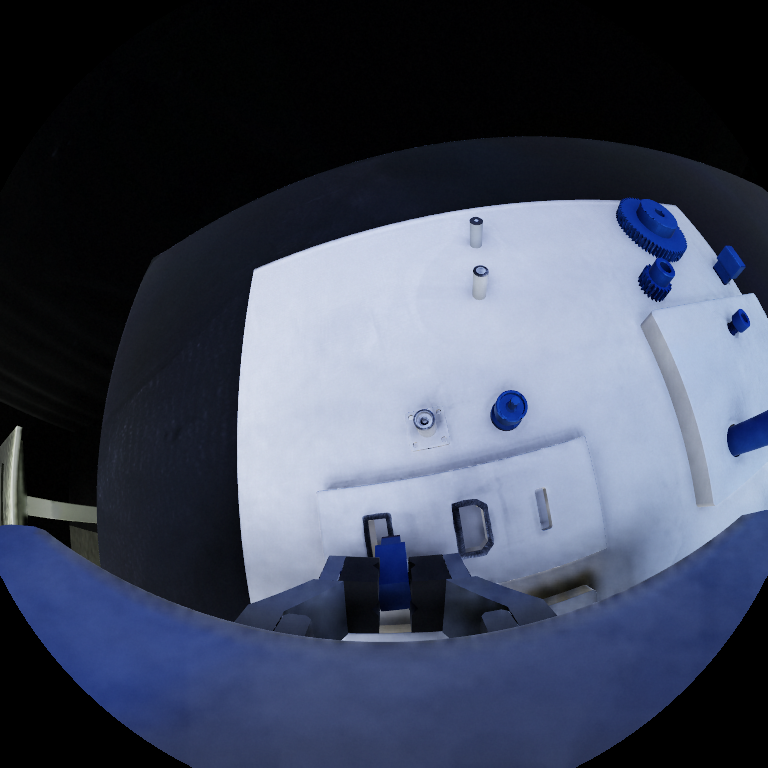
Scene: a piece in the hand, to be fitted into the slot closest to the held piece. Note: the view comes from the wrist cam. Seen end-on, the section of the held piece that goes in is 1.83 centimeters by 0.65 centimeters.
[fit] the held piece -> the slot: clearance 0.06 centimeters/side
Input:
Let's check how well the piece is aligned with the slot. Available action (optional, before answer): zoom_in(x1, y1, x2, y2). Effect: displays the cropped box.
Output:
zoom_in(310, 490, 460, 640)
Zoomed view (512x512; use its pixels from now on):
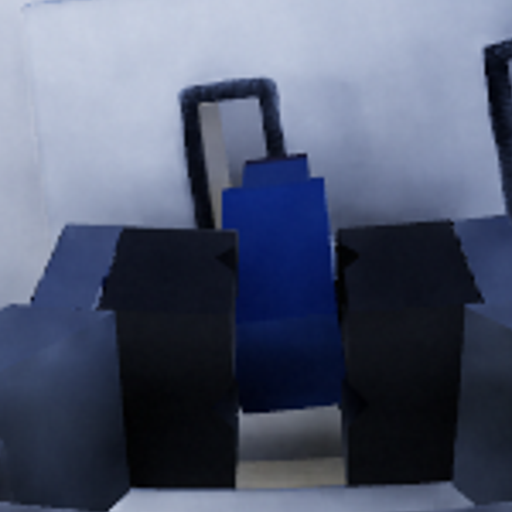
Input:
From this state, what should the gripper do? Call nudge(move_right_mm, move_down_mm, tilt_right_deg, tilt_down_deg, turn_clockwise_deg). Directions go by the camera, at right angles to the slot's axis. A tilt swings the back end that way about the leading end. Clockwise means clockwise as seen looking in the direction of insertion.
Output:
nudge(-7.8, -4.1, -11, -14, -2)
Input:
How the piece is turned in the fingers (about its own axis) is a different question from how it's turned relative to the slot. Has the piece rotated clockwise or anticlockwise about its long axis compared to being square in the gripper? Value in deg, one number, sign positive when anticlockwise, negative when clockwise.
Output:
7
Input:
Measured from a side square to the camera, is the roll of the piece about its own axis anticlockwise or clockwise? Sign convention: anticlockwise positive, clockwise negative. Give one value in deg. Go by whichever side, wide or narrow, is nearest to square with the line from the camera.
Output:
7
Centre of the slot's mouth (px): (238, 179)
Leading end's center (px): (287, 233)
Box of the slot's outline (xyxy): [195, 95, 282, 259]
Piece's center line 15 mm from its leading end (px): (288, 300)
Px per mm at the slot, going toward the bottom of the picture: 8.1
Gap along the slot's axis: 11 mm
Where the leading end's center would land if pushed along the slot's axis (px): (305, 214)
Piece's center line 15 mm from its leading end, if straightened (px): (257, 265)
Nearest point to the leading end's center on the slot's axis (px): (215, 194)
